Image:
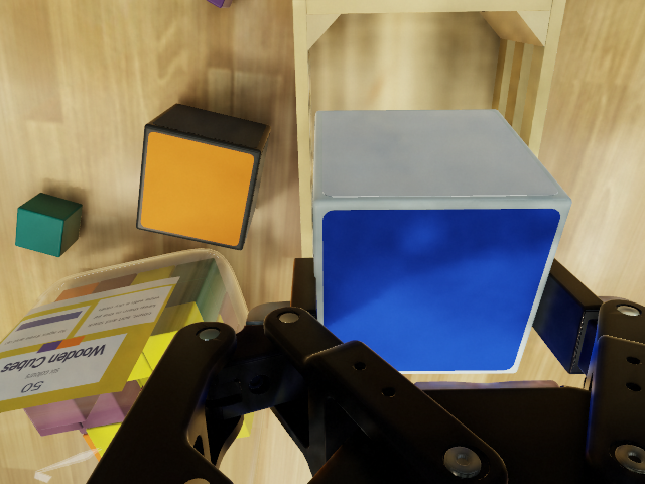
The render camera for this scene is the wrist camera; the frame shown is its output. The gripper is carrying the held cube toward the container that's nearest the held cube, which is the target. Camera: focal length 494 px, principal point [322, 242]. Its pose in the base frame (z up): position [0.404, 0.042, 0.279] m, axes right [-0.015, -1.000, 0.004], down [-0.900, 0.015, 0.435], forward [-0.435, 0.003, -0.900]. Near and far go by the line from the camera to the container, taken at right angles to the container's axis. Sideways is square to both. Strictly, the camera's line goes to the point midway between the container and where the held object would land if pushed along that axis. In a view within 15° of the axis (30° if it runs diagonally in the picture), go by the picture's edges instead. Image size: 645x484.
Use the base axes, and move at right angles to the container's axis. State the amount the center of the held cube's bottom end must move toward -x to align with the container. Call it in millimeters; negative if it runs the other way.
5.6

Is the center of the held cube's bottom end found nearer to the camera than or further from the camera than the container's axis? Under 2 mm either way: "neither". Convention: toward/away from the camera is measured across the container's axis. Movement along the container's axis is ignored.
nearer

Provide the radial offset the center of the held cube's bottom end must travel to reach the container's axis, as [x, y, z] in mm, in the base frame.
[-5.6, -11.2, 0.0]

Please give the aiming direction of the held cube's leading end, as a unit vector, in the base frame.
[0.16, 0.00, -0.99]

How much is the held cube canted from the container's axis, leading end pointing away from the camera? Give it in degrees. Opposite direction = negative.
-8

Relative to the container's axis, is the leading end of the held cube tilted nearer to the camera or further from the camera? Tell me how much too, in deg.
nearer, 8°

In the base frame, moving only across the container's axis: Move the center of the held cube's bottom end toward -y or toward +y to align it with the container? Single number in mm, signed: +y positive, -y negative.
-11.2

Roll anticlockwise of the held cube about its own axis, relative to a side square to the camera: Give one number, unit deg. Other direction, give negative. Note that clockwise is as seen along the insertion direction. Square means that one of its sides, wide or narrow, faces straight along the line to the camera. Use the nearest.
-18

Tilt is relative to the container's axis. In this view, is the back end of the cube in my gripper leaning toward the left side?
Yes

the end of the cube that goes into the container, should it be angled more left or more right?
left

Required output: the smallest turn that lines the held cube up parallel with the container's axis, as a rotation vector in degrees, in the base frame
[0, 9, 0]

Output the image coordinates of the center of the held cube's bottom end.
[399, 189]

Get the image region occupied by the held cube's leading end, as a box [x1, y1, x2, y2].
[315, 108, 498, 256]

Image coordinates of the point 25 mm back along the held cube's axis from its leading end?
[407, 220]

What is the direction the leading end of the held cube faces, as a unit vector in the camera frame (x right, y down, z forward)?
[0.00, -0.57, 0.82]

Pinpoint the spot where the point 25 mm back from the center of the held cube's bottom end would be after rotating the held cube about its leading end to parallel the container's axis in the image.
[408, 211]

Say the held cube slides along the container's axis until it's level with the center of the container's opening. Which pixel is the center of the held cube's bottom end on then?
[393, 174]
